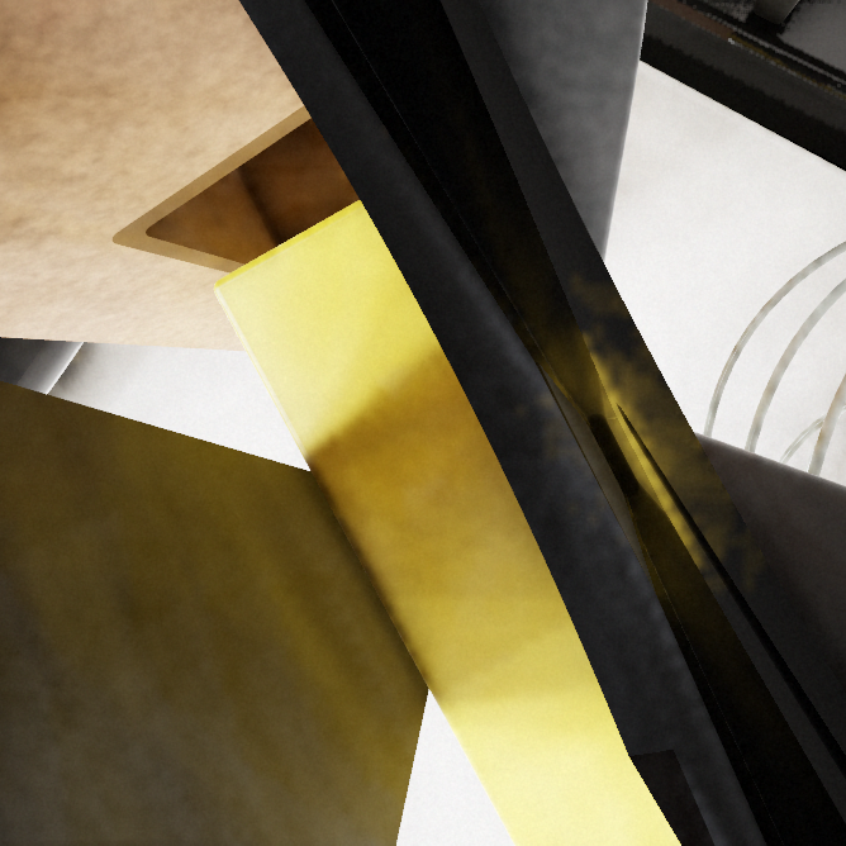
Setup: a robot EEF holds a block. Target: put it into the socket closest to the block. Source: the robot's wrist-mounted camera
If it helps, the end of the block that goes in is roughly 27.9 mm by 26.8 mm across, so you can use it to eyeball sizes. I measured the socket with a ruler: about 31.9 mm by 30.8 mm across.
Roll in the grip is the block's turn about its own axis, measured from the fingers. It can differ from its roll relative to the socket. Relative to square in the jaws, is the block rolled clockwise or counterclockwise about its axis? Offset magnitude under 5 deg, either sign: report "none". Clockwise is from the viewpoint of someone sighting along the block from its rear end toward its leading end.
none
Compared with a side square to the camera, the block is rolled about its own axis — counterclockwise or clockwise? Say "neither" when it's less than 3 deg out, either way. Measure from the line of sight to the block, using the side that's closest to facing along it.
Counterclockwise
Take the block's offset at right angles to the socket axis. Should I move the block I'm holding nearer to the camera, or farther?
I should move it nearer.
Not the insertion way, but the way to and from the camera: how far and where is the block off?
4.5 mm too far from the camera
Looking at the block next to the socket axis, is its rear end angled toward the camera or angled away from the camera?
Away
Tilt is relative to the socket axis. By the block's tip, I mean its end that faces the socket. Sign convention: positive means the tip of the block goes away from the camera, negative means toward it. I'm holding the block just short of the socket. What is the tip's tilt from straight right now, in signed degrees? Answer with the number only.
-11
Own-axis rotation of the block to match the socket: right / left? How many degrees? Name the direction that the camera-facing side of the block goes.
0 deg
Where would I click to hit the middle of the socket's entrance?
[340, 190]
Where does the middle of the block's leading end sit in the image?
[356, 228]
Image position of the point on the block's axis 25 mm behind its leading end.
[449, 408]
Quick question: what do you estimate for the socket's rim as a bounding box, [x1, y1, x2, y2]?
[139, 48, 485, 278]
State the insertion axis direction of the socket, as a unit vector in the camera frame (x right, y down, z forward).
[-0.46, -0.88, 0.12]
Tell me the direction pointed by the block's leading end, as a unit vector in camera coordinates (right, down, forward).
[-0.45, -0.89, -0.08]
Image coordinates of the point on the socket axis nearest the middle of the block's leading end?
[351, 213]
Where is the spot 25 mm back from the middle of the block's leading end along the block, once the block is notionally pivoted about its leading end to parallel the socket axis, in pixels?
[449, 409]
